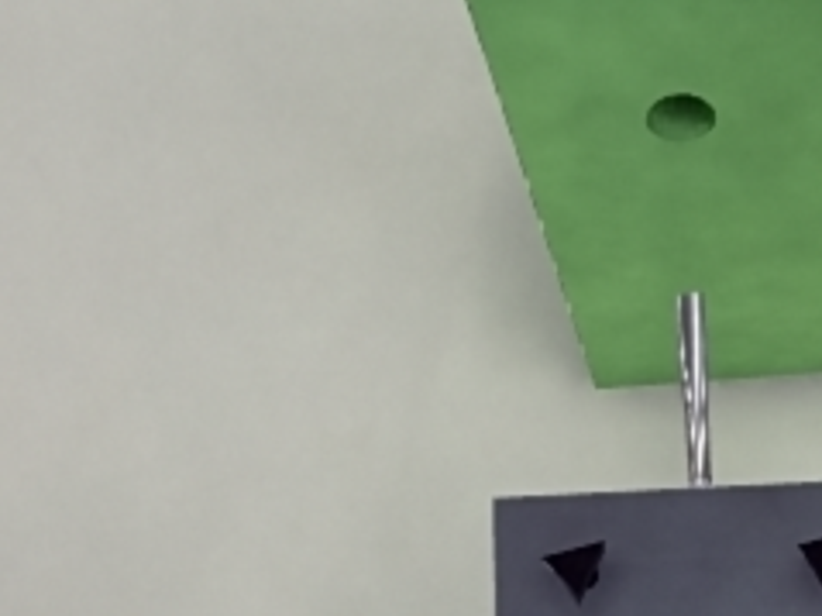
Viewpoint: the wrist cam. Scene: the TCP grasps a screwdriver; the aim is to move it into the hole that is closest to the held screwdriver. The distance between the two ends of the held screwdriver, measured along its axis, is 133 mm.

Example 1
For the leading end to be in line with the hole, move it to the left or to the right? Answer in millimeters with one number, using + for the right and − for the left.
0
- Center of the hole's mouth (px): (681, 119)
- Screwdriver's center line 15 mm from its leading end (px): (697, 421)
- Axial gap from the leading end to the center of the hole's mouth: 23 mm
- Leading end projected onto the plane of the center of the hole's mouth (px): (679, 117)
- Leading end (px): (690, 294)
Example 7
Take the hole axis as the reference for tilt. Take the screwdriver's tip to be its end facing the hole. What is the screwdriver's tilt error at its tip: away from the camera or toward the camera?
The tip is off by 20° toward the camera.
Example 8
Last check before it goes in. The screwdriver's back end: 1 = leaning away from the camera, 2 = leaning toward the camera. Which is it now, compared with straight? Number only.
1
